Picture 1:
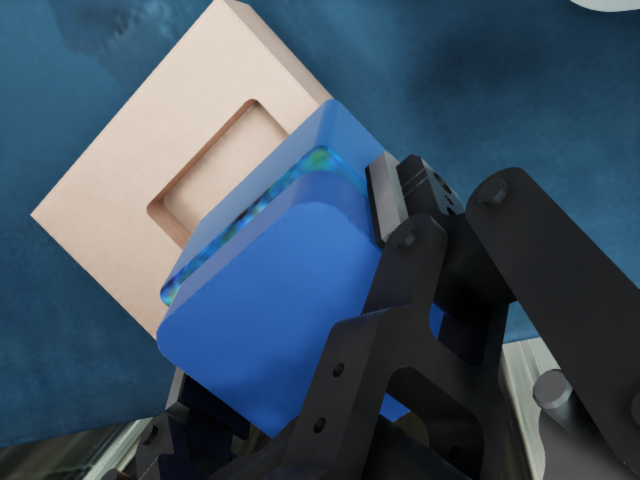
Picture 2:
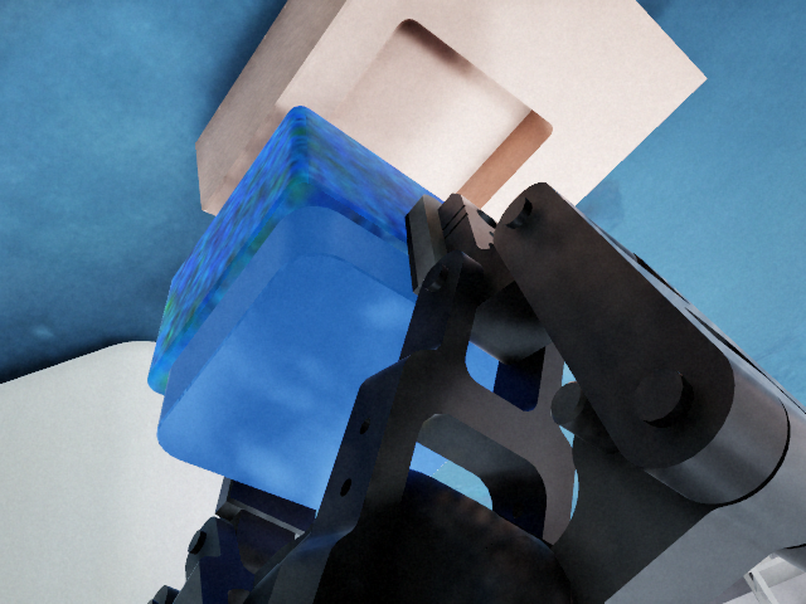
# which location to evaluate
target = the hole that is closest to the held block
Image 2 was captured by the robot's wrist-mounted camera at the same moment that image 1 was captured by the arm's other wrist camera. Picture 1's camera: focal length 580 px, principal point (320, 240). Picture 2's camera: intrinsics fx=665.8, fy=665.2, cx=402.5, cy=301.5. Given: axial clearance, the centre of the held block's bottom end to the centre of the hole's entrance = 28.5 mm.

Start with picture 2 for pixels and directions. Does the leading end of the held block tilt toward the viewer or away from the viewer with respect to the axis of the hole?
away

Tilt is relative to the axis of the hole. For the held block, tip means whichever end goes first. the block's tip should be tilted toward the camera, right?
yes
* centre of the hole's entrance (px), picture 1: (254, 217)
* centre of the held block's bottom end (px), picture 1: (330, 231)
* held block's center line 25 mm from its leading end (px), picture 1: (324, 271)
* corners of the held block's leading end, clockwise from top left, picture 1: (194, 226), (332, 93), (470, 237), (328, 341)
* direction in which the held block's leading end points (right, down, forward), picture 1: [0.08, -0.48, 0.88]
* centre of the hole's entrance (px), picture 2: (418, 160)
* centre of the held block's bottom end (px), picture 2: (329, 257)
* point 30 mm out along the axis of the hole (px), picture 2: (447, 220)
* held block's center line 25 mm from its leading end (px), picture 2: (334, 309)
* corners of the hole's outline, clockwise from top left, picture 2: (406, 13), (557, 128), (426, 266), (271, 194)
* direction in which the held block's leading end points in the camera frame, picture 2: [-0.14, -0.58, 0.80]
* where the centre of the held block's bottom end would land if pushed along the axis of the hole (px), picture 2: (312, 197)
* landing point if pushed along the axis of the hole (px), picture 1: (342, 210)

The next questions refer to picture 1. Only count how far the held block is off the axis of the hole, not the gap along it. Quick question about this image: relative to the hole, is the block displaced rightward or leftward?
It's displaced rightward.
